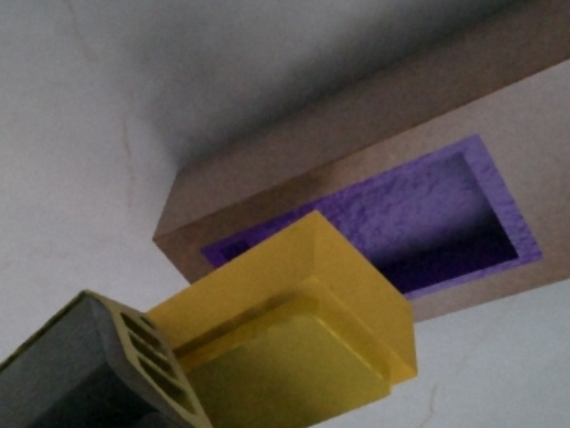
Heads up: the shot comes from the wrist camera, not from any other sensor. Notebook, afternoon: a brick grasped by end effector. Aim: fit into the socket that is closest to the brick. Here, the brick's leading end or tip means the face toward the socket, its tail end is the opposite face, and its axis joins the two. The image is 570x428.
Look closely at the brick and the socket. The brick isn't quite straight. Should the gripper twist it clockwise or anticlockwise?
clockwise
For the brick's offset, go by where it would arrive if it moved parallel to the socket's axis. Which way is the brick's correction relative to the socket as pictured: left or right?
Right
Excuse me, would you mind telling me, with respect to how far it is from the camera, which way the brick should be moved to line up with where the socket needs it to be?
Farther from the camera
